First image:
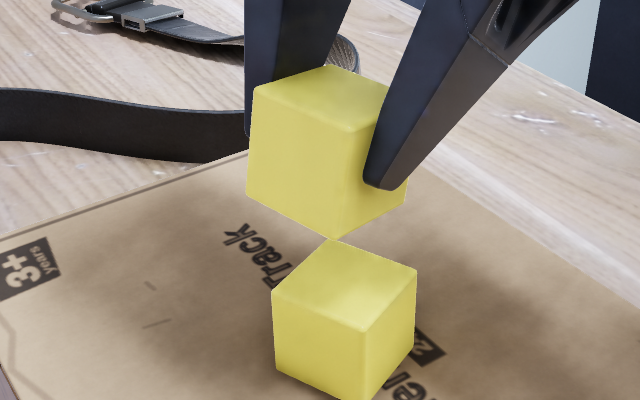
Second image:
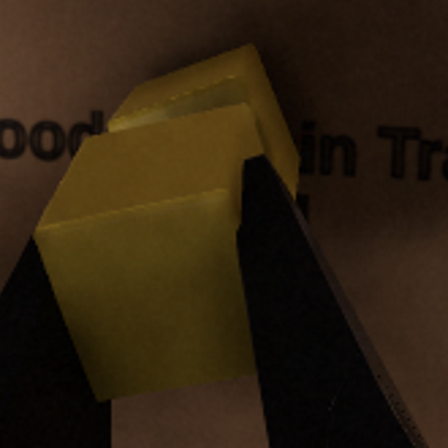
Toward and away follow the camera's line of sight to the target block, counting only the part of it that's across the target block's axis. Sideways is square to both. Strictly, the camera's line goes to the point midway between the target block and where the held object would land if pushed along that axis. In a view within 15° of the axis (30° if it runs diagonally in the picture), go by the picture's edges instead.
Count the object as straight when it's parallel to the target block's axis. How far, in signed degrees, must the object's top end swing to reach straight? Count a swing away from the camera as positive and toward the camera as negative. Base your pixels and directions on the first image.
-5°

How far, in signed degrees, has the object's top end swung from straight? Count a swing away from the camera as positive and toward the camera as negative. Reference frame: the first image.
+5°

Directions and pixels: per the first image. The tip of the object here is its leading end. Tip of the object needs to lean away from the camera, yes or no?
Yes

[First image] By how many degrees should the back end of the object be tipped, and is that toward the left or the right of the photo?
8°, toward the left.

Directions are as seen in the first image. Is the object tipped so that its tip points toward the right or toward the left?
Its tip points toward the left.

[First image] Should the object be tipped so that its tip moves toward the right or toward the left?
Its tip should move toward the right.

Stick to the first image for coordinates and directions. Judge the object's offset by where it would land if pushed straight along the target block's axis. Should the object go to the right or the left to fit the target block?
It should go to the right.

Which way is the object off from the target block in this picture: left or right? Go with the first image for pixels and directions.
left

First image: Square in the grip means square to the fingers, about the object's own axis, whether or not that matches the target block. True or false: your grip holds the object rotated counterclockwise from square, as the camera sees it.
False

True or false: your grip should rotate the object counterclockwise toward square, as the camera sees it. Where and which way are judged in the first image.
True

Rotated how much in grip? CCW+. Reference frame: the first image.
-6°

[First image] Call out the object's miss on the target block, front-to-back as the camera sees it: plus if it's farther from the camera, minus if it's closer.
-1 mm

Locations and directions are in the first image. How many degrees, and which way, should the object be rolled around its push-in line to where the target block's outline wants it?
7° counterclockwise.

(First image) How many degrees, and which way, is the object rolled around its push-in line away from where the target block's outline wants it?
7° clockwise.

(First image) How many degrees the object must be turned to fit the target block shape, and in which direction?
7° counterclockwise
